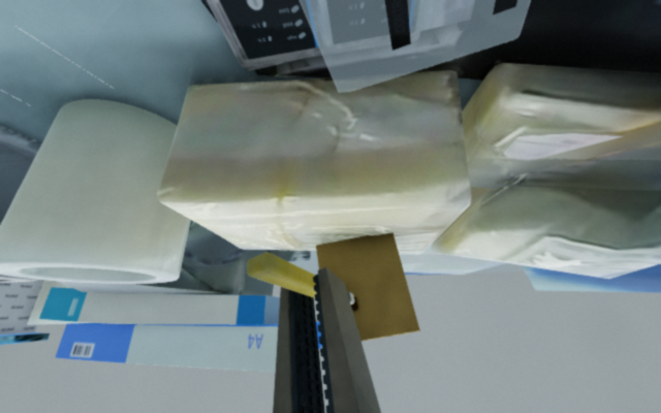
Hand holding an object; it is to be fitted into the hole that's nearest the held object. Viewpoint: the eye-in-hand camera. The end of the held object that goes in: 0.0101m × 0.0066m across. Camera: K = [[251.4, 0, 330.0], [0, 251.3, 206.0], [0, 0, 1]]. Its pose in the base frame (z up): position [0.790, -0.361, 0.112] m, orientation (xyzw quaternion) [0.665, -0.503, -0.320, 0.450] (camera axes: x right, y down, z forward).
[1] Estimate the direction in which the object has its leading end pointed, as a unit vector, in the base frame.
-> [-0.73, -0.68, 0.12]
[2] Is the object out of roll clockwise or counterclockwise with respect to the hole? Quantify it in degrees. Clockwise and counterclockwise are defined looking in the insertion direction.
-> 5° counterclockwise
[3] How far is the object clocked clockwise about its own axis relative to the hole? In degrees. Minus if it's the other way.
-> -5
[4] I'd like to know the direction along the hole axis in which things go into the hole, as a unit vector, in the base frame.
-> [-0.91, -0.41, 0.00]
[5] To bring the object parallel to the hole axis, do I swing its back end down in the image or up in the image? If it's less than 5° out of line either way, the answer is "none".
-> down
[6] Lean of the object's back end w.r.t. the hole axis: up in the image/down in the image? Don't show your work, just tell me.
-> up
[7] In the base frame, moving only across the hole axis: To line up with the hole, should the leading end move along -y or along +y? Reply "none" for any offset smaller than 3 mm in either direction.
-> none
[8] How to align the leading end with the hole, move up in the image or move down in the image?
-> down
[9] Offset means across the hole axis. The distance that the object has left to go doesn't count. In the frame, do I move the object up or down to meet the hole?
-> down
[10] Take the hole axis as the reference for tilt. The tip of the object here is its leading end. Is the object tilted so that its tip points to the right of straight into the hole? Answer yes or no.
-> yes
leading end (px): [347, 300]
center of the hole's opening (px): [347, 303]
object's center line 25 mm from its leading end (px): [329, 293]
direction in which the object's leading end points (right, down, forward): [0.44, 0.45, 0.78]
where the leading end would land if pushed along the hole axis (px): [348, 301]
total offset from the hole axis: 1.8 mm
